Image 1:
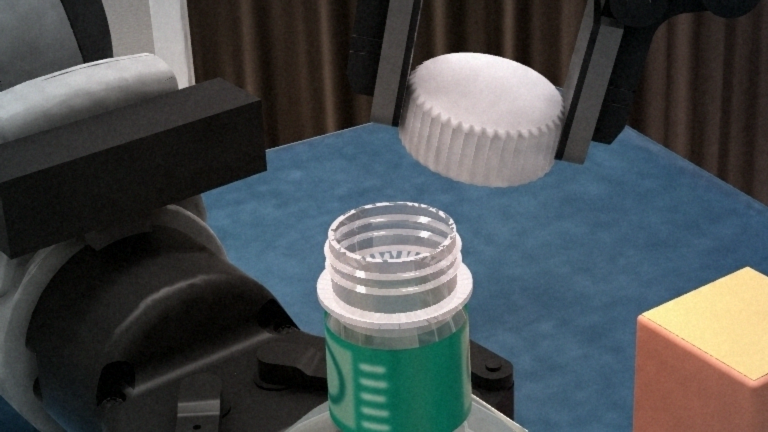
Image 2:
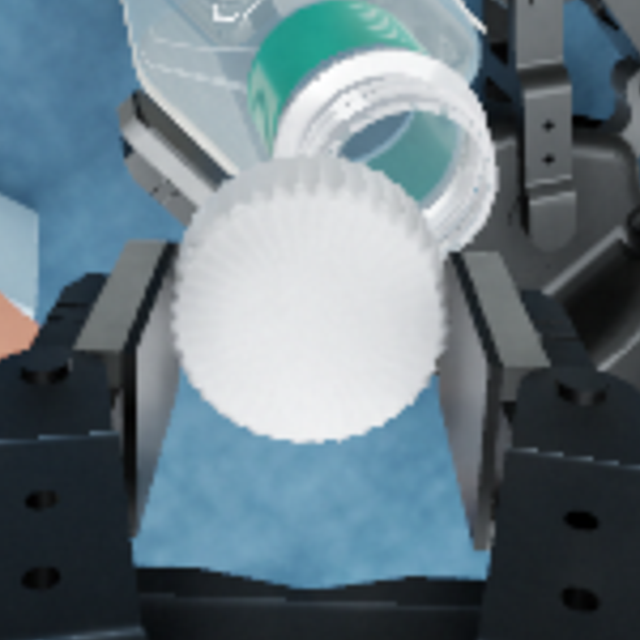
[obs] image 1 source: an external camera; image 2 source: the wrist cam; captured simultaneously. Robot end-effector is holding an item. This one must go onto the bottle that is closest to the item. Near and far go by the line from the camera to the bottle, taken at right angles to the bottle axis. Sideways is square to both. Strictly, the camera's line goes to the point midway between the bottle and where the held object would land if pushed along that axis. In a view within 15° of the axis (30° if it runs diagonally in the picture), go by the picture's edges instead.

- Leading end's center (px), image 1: [476, 142]
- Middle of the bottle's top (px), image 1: [392, 230]
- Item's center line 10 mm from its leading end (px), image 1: [485, 105]
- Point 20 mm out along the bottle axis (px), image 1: [388, 154]
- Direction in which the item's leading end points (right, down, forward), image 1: [-0.16, 0.81, 0.56]
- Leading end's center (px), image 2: [309, 277]
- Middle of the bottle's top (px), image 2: [406, 190]
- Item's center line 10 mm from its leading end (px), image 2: [309, 308]
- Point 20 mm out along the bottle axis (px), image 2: [444, 249]
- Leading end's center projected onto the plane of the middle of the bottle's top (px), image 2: [281, 208]
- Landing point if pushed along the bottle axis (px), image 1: [478, 228]

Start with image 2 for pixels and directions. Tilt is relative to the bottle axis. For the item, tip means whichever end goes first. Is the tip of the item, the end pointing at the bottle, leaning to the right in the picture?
Yes

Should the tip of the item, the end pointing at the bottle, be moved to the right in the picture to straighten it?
No

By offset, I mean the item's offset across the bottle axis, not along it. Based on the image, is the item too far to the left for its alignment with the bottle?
Yes

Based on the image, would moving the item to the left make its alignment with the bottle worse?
Yes

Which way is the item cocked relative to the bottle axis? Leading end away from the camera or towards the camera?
Away

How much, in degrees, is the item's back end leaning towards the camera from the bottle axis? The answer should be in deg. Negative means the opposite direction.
11

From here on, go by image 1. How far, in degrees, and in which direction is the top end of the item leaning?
12° to the right
